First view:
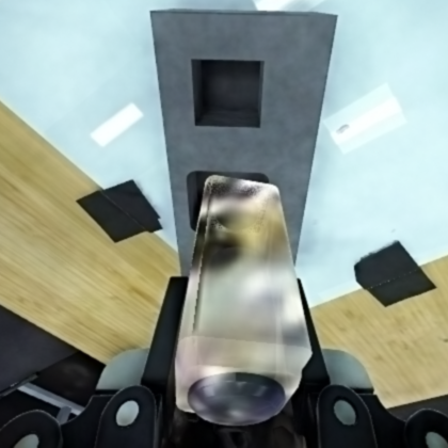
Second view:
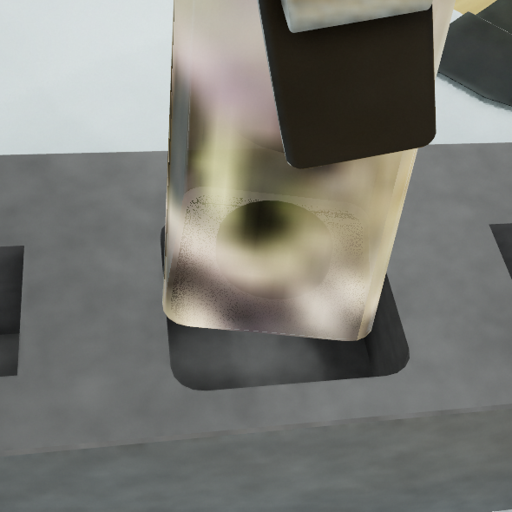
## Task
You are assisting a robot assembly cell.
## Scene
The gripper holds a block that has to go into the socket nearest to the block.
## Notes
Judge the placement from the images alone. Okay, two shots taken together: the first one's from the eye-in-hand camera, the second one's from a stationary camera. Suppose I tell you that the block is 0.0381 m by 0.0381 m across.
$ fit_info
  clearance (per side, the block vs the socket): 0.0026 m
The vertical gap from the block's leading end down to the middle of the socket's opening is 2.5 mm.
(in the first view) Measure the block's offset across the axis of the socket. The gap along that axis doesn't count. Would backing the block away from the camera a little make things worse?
No
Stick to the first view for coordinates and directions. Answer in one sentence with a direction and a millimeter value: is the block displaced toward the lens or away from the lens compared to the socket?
It is displaced 1.3 mm toward the lens.
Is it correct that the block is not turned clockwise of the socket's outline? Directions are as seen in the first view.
No
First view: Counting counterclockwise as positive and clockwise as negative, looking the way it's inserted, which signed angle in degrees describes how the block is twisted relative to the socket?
-11°
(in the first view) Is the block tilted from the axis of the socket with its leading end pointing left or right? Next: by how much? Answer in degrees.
2 deg left
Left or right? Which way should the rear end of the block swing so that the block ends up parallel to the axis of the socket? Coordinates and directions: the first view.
Left
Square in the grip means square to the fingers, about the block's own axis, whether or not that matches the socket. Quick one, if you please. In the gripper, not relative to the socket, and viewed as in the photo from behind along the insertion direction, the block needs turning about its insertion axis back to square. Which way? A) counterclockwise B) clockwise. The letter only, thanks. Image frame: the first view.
A
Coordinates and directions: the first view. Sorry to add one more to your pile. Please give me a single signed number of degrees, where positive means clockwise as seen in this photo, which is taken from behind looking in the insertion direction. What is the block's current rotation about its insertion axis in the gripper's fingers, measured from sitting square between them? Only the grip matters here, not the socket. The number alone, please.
10
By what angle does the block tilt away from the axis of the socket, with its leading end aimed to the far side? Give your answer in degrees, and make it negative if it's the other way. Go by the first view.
-2
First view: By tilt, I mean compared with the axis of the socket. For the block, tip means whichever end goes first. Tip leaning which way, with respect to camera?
Toward the camera.
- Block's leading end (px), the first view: (236, 206)
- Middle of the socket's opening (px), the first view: (227, 204)
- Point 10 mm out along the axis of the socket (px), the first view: (226, 217)
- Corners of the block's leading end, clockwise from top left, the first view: (207, 172), (280, 184), (262, 235), (197, 226)
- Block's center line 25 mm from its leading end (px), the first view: (236, 244)
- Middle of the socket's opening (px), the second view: (280, 291)
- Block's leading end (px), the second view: (272, 262)
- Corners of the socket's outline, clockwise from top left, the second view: (158, 216), (367, 208), (416, 373), (172, 393)
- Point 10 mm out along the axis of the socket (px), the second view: (284, 254)
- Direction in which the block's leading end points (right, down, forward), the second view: [-0.16, 0.73, 0.67]
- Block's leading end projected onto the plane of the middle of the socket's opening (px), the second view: (271, 271)
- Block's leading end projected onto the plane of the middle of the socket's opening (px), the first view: (237, 203)
